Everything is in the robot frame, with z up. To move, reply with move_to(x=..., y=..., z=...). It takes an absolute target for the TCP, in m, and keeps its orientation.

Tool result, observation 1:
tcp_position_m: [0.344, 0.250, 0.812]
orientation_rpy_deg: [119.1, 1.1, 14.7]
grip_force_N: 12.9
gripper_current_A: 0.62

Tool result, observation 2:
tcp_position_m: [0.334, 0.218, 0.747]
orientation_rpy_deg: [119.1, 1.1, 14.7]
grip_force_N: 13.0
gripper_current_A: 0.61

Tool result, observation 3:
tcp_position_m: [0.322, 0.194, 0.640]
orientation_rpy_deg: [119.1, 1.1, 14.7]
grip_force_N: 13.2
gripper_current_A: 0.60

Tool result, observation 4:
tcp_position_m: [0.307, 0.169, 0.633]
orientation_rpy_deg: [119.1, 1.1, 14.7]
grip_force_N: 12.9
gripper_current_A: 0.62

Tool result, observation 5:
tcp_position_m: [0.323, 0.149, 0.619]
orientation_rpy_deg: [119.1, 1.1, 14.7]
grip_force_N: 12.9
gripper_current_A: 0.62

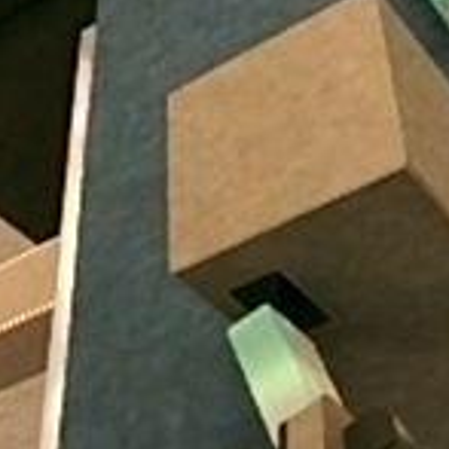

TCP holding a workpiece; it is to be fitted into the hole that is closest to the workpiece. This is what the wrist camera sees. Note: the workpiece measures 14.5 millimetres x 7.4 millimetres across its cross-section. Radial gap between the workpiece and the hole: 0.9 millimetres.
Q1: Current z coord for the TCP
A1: 0.619
